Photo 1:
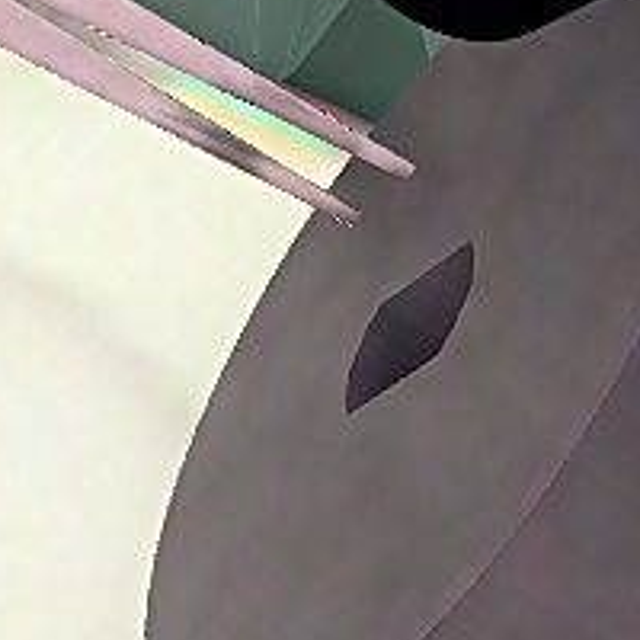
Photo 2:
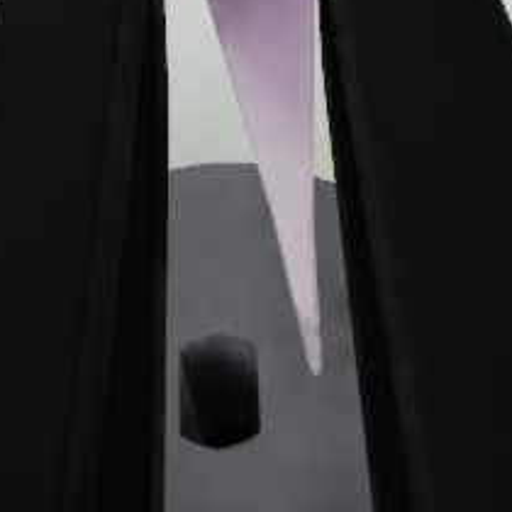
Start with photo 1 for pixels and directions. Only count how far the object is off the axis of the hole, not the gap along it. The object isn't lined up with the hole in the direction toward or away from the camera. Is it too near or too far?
Too far
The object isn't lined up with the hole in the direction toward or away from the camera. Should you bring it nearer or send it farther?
Nearer
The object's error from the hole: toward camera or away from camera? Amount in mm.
Away from camera, 7.5 mm.
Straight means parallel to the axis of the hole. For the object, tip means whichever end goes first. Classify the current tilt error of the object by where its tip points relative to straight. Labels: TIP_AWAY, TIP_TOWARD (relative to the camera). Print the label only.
TIP_TOWARD
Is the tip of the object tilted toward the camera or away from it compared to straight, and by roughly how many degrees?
Toward the camera, 3°
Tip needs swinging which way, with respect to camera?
Away from the camera.
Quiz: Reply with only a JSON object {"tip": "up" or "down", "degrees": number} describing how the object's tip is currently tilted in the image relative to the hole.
{"tip": "up", "degrees": 2}
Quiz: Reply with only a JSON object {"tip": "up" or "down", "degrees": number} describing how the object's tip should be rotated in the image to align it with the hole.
{"tip": "down", "degrees": 2}
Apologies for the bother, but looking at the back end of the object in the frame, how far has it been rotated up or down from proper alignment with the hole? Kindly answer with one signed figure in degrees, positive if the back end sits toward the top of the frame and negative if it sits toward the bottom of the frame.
-2°
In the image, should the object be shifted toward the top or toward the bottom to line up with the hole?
Toward the bottom
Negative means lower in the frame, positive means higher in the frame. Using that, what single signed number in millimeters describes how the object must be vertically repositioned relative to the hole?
-4.7 mm
